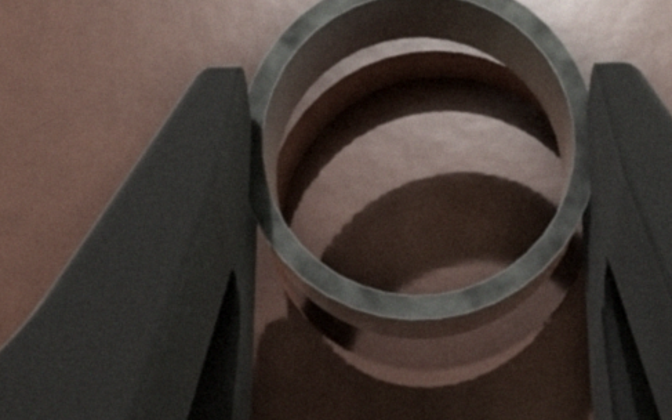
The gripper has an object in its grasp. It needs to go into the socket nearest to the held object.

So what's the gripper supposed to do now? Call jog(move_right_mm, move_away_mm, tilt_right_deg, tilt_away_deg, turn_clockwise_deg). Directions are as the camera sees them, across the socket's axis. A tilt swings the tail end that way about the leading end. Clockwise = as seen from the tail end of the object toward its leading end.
jog(-0.2, -0.1, -4, 6, 0)
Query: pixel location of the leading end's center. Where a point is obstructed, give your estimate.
x=419, y=173
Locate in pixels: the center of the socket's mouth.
x=428, y=203
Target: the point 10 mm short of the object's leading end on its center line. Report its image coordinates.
x=418, y=142
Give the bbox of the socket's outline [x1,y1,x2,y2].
[266, 51, 592, 368]
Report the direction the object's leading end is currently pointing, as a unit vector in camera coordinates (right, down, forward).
[-0.01, 0.31, 0.95]
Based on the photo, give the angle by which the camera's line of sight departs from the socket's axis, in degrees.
17.3
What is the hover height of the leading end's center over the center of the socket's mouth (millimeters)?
8.5
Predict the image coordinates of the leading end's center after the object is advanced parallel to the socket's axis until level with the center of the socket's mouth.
x=430, y=201
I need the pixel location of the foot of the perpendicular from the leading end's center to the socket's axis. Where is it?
x=417, y=175
